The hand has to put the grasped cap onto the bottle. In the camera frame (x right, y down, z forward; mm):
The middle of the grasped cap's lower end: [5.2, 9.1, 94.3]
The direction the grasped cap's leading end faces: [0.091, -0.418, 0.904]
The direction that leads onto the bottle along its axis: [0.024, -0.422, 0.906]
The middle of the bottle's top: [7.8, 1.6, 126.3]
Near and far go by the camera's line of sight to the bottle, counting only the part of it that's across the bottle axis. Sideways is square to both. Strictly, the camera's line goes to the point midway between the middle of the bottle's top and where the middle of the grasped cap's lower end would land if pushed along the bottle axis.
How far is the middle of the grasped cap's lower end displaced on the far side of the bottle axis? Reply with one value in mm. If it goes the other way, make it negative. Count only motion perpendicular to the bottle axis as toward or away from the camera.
-6.8

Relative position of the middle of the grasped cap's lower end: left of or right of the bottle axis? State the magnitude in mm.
1.3 mm left

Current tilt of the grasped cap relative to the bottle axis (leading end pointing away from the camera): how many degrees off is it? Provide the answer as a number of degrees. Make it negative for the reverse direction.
0

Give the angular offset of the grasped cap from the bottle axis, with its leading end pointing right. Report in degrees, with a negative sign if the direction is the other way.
+4
